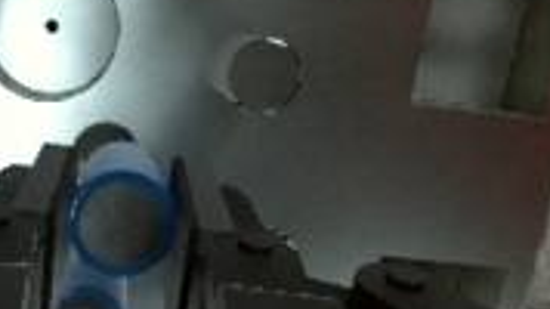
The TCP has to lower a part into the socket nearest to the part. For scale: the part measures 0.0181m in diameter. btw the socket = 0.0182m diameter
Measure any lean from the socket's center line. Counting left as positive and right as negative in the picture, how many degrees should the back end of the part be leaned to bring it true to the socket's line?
2°
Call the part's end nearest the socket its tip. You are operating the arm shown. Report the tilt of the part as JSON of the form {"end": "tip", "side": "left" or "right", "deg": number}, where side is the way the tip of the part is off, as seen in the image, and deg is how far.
{"end": "tip", "side": "left", "deg": 2}
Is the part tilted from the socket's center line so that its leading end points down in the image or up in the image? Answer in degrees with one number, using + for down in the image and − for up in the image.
5
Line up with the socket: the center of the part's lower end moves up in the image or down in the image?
up
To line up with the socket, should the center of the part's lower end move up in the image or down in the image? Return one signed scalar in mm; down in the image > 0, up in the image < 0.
-2.0
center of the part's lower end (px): x=119, y=177
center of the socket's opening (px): x=105, y=156
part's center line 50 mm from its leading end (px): x=121, y=211
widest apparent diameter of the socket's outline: 68 px
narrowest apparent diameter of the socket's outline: 65 px
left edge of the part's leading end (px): x=83, y=177
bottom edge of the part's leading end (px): x=119, y=213
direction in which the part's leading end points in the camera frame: [-0.03, -0.19, 0.98]
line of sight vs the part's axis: 7°
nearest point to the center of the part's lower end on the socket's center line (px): x=102, y=169
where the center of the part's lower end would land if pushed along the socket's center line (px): x=121, y=163
